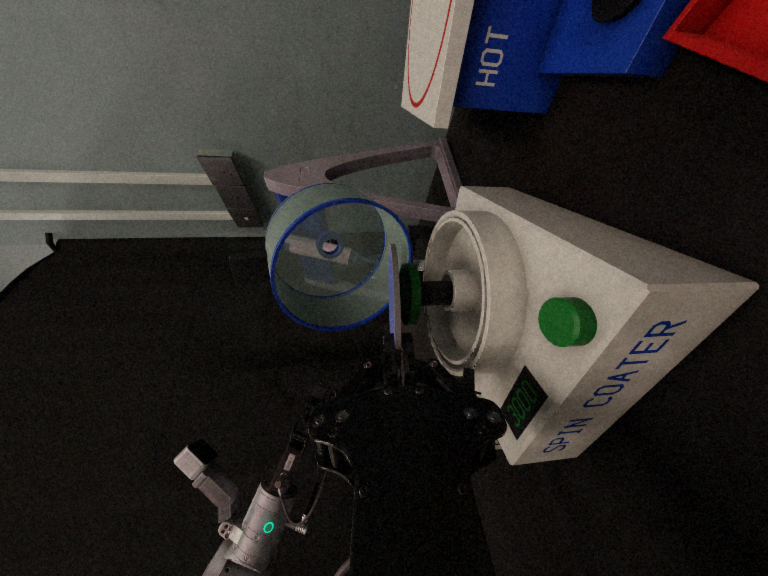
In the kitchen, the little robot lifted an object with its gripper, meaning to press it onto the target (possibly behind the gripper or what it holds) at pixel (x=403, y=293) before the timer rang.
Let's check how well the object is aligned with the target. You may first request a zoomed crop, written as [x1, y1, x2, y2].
[290, 170, 500, 380]
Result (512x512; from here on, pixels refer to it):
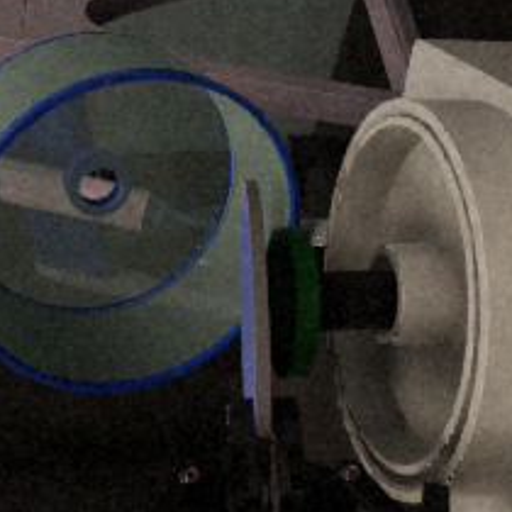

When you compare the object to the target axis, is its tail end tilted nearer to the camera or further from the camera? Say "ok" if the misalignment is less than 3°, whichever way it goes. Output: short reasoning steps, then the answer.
If it were straight, the object would be seen about 80° from end-on
It's seen about 87° from end-on
Its tail end leans 87 - 80 = 7° further from the camera, so its leading end points nearer to the camera
So: Further

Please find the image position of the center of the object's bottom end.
(257, 338)

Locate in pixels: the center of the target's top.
(277, 302)

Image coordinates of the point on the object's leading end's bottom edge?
(262, 498)

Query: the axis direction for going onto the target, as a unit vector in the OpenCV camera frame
[0.99, -0.02, 0.13]

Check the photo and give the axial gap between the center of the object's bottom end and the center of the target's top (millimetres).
7.8 mm

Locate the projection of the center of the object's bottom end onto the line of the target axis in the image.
(255, 302)

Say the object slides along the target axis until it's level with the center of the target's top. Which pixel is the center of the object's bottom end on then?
(279, 338)
